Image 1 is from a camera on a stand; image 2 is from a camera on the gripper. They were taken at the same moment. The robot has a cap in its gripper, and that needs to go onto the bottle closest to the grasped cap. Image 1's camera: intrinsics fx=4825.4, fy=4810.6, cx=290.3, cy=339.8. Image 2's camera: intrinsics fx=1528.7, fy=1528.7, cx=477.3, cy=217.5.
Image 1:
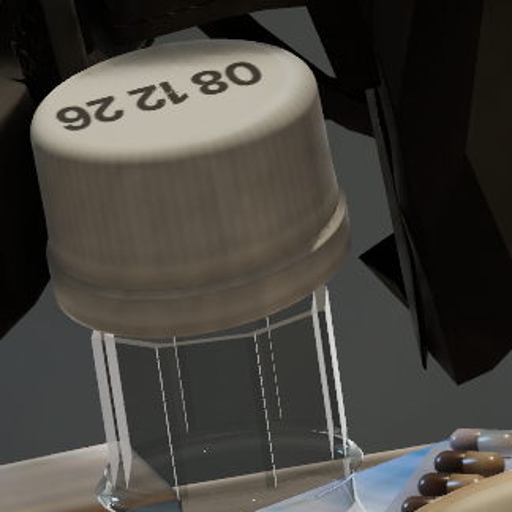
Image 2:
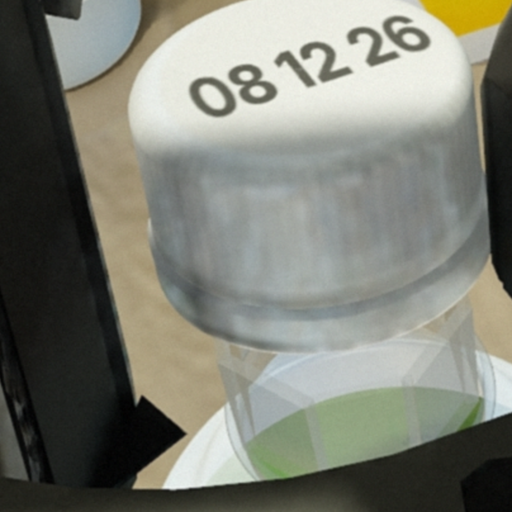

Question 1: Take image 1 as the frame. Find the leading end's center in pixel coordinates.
(204, 272)
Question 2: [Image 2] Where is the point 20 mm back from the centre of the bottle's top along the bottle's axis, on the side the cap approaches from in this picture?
(311, 157)
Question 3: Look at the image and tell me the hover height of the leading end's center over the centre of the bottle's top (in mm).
4.8 mm
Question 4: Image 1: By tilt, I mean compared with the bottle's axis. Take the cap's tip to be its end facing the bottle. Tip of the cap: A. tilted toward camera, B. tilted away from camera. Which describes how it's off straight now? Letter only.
B
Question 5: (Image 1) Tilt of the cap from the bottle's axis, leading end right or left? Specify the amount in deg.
Right, 2°
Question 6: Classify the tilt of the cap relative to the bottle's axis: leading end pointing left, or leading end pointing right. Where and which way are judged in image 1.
Right
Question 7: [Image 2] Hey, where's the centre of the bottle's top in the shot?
(337, 293)
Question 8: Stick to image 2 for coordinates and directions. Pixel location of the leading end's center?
(327, 250)
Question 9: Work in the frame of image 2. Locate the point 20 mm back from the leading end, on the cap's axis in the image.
(300, 77)
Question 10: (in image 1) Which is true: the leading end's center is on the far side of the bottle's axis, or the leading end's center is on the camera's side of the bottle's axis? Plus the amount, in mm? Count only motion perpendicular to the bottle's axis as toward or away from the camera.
Camera's side, 1.7 mm
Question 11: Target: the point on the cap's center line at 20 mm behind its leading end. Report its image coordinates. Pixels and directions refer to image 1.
(171, 101)
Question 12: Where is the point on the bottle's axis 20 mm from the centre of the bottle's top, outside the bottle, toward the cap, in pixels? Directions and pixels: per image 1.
(183, 130)
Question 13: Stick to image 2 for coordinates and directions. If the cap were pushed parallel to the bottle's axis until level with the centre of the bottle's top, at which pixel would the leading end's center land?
(333, 280)
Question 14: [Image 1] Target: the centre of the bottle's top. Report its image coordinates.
(209, 311)
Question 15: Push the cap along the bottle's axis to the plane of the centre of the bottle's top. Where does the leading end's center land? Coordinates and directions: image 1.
(210, 315)
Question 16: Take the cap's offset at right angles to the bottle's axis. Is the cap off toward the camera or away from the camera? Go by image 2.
away from the camera
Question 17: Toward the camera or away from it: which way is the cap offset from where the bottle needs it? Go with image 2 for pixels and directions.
Away
